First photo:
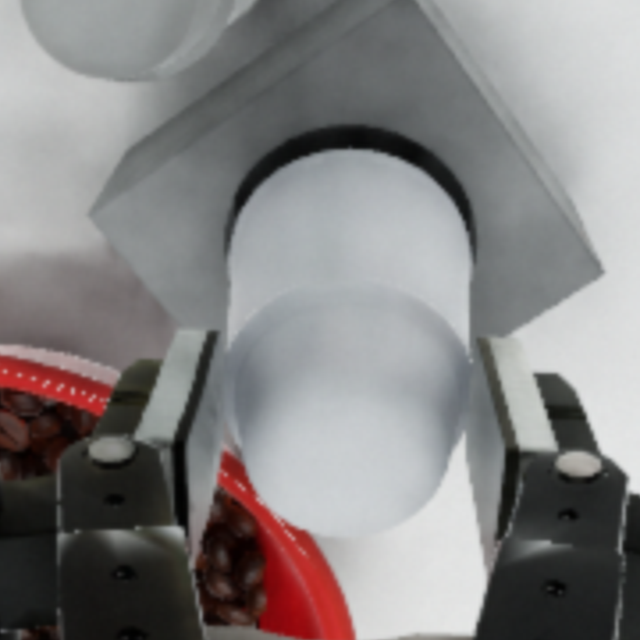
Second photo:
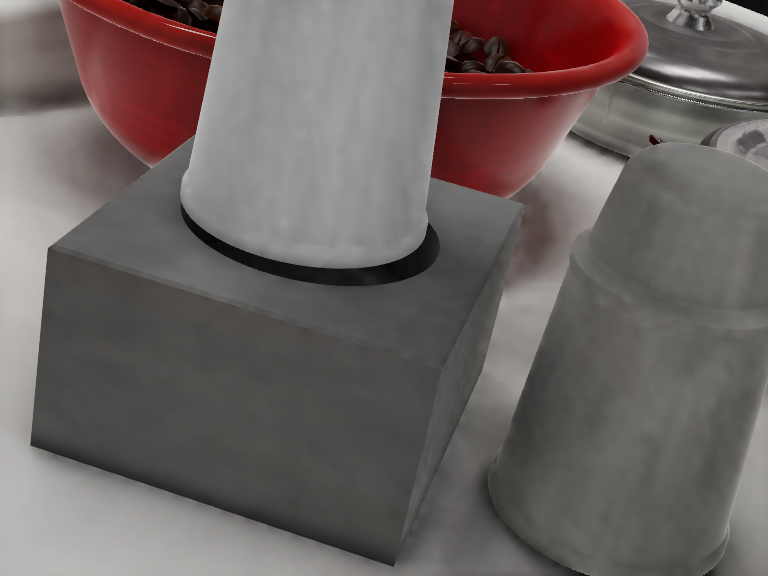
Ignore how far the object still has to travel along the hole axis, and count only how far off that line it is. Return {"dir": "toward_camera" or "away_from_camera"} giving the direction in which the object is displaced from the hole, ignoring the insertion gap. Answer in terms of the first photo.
{"dir": "away_from_camera"}
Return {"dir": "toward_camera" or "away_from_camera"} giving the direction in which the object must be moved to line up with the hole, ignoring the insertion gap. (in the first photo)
{"dir": "toward_camera"}
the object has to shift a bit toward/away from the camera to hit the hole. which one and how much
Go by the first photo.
toward, 3 mm
